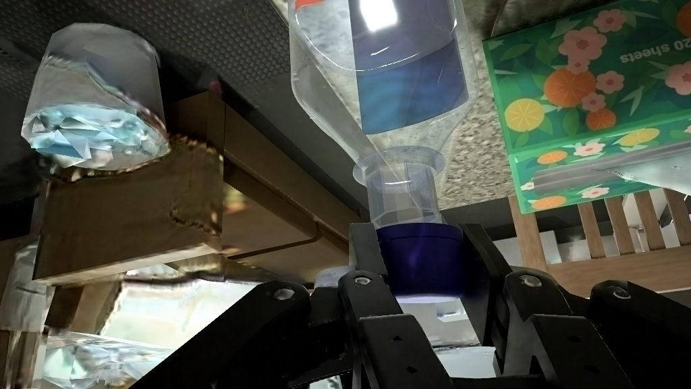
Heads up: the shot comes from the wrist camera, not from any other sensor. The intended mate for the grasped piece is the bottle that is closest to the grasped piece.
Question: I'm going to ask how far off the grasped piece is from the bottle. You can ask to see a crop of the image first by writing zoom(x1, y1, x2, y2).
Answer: zoom(300, 150, 480, 330)
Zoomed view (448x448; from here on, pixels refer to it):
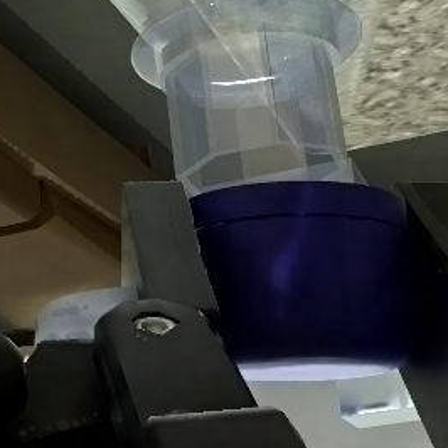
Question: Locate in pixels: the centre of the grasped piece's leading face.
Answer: (289, 209)
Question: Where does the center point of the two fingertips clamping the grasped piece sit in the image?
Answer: (279, 258)
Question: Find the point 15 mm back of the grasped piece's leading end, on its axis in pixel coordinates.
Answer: (294, 326)
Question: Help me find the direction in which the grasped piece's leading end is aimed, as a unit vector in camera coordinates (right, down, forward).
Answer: [0.00, -0.95, 0.31]
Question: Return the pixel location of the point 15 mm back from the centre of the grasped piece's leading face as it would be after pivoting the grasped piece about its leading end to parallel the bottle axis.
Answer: (305, 323)
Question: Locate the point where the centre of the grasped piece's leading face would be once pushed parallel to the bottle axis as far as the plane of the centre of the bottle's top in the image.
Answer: (281, 151)
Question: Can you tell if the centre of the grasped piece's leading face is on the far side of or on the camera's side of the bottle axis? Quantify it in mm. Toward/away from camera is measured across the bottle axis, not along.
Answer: 7.3 mm to the camera's side
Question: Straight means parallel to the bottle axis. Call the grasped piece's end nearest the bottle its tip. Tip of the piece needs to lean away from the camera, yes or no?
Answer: Yes
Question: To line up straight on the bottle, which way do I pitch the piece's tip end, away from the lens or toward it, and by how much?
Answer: Away from the lens, 5°
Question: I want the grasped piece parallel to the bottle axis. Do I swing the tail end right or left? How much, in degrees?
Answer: 5° right
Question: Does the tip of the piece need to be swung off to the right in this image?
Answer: No.
